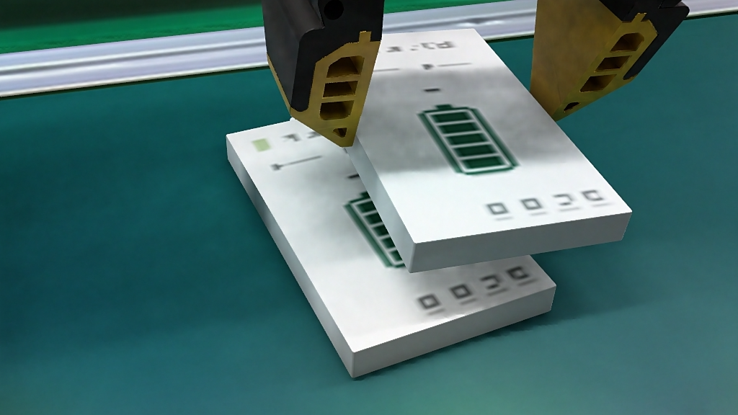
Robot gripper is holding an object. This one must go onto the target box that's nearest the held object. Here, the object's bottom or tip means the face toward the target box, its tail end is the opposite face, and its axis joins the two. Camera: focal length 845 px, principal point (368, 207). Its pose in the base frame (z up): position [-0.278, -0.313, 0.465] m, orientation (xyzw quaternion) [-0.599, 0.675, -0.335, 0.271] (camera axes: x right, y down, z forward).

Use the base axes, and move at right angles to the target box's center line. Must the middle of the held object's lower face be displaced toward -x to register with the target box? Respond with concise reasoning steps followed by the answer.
Move to the right ≈ -24.8 mm, along [-0.22, -0.98, 0.00]
Move further from the camera ≈ -14.7 mm, along [0.98, -0.22, 0.00]
x: -24.8 × -0.22 + -14.7 × 0.98 = -9.0 mm
Final answer: Yes

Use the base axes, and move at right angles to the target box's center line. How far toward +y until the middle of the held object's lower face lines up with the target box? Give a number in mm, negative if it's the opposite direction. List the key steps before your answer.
Move to the right ≈ -24.8 mm, along [-0.22, -0.98, 0.00]
Move further from the camera ≈ -14.7 mm, along [0.98, -0.22, 0.00]
y: -24.8 × -0.98 + -14.7 × -0.22 = 27.5 mm
Final answer: +27.5

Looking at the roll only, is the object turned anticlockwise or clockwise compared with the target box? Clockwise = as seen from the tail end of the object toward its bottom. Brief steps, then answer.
Across its bottom, its midline runs from (347, 154) to (534, 134)
Matched to the target box, that would run from (352, 161) to (529, 127)
So it's rolled about 7° clockwise
Final answer: Clockwise

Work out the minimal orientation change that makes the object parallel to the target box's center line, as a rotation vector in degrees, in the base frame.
[-3, 0, 0]

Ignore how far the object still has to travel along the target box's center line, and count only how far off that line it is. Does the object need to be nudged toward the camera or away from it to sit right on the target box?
Toward it

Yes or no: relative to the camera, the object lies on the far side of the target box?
Yes

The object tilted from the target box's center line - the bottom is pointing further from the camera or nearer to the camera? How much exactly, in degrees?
Nearer, 1 deg

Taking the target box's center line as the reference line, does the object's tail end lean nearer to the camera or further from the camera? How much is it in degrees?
Further, 1 deg

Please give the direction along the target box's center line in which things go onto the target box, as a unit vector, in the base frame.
[0.00, 0.00, -1.00]

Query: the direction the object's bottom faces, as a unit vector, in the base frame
[0.00, 0.06, -1.00]

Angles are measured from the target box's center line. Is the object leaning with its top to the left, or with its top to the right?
Top to the right

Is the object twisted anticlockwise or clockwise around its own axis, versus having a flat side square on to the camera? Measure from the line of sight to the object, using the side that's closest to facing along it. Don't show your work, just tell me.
Anticlockwise
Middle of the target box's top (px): (375, 202)
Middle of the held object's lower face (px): (444, 143)
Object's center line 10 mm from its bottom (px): (448, 121)
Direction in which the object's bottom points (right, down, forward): [-0.10, 0.78, 0.62]
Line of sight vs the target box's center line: 51 deg
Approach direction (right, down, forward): [-0.04, 0.78, 0.63]
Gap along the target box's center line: 19.6 mm
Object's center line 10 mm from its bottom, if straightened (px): (447, 121)
